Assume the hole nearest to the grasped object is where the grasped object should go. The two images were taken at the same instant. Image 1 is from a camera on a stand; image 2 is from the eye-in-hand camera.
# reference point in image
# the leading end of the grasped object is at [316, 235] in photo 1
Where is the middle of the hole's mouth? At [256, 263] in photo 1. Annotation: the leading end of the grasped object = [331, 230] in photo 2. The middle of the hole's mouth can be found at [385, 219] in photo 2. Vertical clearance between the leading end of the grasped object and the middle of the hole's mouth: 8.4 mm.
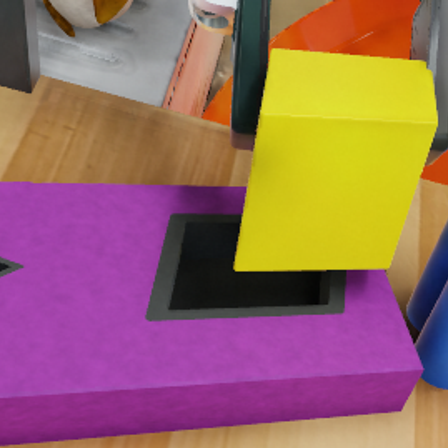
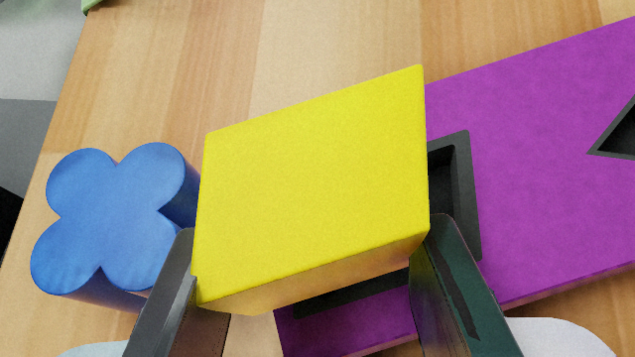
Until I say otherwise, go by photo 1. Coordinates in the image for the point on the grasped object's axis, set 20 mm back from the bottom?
[333, 165]

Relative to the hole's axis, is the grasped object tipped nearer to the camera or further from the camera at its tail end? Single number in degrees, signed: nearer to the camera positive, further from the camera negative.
-6.1

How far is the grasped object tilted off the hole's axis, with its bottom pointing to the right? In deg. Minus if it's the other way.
2.8

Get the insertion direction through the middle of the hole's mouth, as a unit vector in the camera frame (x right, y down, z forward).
[-0.26, 0.58, 0.77]

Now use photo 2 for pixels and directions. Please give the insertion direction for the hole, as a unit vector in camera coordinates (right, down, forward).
[0.15, 0.41, 0.90]

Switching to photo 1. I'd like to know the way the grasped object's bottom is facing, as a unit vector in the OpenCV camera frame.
[-0.23, 0.67, 0.71]

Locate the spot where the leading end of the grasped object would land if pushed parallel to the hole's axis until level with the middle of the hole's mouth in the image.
[308, 258]

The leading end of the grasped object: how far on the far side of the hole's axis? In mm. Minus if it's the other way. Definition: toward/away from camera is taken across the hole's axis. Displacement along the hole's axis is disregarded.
7.0

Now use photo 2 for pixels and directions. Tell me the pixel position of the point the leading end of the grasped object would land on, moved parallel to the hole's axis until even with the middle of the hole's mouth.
[335, 240]

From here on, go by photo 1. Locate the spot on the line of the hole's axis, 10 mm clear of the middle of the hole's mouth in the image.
[263, 234]

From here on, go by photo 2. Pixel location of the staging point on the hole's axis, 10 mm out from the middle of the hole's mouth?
[385, 205]
